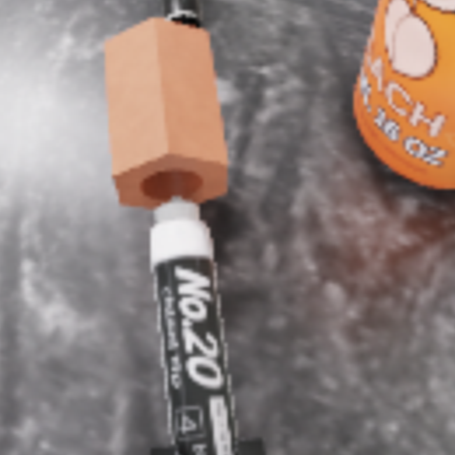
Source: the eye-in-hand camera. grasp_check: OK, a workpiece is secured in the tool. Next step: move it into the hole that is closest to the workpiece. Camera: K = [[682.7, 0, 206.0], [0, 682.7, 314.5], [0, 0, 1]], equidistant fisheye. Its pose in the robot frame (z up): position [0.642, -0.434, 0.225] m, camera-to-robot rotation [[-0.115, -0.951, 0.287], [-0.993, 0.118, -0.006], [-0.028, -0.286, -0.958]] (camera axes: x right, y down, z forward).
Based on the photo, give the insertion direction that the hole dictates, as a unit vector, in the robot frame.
[1.00, 0.00, 0.00]
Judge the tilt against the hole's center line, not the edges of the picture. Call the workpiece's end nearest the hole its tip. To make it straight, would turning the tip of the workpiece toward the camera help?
No
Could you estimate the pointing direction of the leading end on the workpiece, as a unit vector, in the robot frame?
[1.00, 0.01, 0.07]
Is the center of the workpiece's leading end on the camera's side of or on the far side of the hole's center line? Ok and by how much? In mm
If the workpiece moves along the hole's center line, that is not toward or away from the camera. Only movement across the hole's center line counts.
0.8 mm to the far side
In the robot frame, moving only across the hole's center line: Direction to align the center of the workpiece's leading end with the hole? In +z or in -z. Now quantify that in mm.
0.8 mm +z
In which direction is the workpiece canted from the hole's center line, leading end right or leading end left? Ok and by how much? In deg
0°
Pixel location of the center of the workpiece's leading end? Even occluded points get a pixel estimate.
(175, 196)
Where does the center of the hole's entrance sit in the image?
(171, 185)
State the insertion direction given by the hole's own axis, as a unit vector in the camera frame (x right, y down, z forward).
[-0.12, -0.95, 0.29]
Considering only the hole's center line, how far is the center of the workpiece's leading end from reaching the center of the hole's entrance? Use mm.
3.5 mm
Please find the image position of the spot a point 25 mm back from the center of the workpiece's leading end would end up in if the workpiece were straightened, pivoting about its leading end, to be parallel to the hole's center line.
(184, 276)
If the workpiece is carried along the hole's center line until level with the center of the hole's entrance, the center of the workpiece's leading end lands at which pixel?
(174, 186)
